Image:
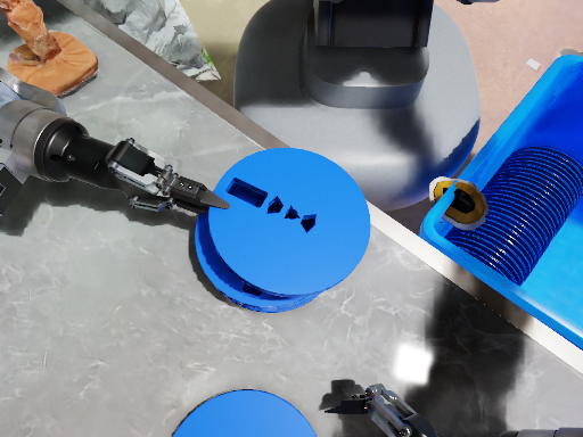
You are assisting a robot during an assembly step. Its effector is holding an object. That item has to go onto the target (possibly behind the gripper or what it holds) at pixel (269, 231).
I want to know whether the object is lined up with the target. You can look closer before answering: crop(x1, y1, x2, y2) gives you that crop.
crop(130, 90, 450, 410)
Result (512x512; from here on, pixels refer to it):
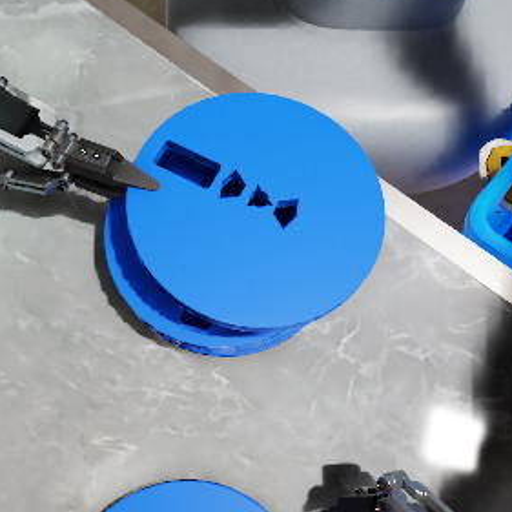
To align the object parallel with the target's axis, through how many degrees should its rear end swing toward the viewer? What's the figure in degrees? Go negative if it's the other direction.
5.5
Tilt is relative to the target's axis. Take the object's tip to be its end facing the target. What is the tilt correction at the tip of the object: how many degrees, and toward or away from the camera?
5.5° away from the camera
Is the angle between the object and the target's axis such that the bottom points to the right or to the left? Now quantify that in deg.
left, 6.7°
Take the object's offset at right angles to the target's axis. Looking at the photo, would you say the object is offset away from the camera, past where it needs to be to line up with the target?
Yes
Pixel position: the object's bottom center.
(257, 206)
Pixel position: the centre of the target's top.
(223, 226)
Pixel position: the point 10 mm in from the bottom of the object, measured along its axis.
(258, 199)
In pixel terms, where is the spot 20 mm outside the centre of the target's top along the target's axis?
(222, 217)
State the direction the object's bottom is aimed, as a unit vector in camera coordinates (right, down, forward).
[-0.13, 0.44, 0.89]
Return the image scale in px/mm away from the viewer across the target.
1.3
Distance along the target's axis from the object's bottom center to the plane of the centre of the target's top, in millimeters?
Hard to tell from this far: probably 13 to 58 mm. A closer look would settle it.
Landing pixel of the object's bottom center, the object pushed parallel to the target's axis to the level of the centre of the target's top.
(256, 221)
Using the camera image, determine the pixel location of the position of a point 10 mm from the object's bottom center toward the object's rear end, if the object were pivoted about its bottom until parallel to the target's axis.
(257, 200)
